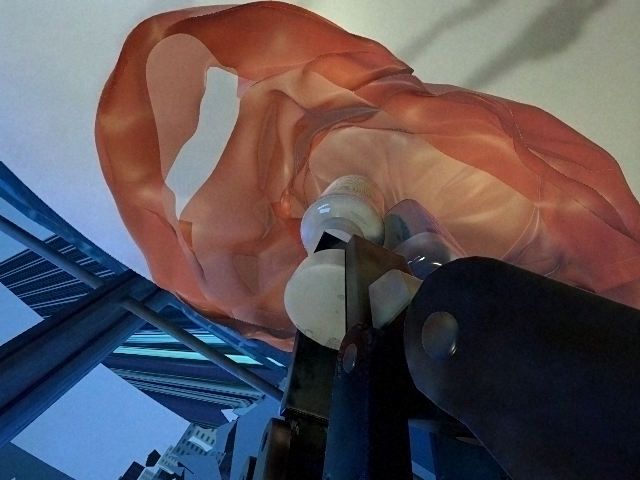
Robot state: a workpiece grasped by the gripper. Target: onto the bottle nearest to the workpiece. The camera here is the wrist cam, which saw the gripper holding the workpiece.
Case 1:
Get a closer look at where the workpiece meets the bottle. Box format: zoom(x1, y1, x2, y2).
zoom(300, 180, 460, 340)
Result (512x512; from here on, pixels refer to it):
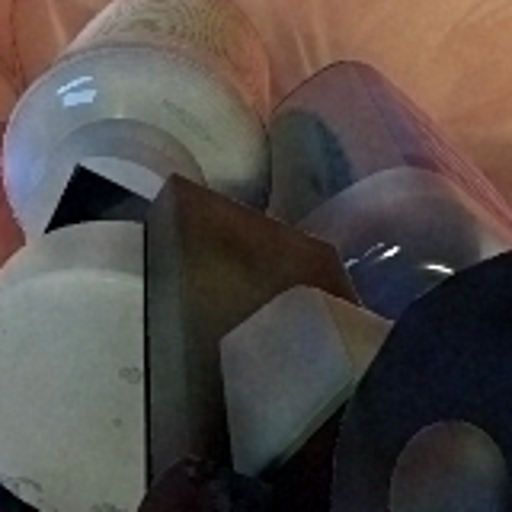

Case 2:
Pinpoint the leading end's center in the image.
(128, 360)

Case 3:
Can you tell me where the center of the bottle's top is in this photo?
(107, 237)

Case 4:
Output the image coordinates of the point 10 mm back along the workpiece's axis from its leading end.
(111, 416)

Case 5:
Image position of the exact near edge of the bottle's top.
(130, 160)

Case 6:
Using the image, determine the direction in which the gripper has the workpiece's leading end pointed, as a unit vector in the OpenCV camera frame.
[0.28, -0.42, 0.86]

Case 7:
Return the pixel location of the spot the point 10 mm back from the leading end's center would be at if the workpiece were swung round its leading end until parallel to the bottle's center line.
(113, 418)

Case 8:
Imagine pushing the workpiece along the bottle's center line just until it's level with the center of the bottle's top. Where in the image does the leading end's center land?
(164, 222)

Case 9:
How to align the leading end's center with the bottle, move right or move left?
left

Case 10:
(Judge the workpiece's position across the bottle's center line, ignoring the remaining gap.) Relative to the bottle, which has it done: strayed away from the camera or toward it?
toward

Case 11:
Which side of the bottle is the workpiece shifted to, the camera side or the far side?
The camera side, 6.5 mm.

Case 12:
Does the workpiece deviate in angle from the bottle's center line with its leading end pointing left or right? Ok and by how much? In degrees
right, 2°
